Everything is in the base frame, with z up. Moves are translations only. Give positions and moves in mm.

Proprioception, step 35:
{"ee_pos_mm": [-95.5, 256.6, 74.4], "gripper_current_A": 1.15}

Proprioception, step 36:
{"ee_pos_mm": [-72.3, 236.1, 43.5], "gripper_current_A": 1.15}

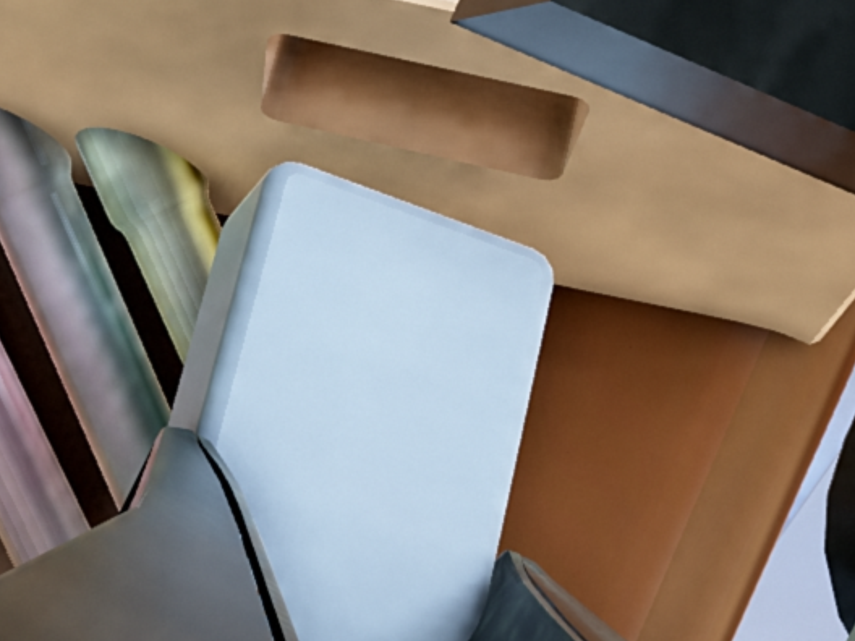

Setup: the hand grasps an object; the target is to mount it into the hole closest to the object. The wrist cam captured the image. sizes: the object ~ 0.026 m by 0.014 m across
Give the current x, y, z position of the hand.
[-72.3, 236.1, 43.5]
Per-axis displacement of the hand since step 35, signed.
[23.2, -20.5, -30.9]
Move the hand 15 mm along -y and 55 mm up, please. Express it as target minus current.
[0.0, -15.0, 55.0]
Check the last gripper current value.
1.15 A
